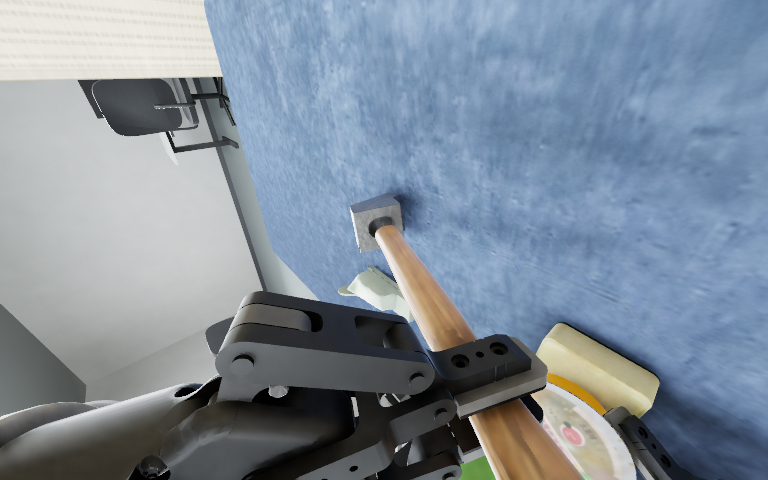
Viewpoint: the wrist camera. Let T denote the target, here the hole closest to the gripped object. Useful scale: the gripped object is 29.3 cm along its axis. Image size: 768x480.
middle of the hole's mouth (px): [382, 227]
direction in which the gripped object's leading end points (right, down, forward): [-0.18, -0.34, 0.92]
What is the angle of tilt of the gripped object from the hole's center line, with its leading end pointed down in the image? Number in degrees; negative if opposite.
1
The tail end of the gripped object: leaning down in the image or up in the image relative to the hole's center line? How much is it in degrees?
up, 1°
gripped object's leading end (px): [386, 233]
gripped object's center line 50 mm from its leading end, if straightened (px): [398, 251]
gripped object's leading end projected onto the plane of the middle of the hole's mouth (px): [383, 229]
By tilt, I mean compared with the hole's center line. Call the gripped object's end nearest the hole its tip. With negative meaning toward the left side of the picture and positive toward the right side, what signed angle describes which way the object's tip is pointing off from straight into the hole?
+2°
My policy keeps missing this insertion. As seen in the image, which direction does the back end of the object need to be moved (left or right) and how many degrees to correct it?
Right, 2 degrees
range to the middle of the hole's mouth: 31.2 cm
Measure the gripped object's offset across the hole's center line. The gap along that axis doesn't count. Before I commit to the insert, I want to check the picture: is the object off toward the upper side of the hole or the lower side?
It's off toward the lower side in the picture.
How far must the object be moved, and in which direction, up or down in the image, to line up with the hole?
2.1 mm up
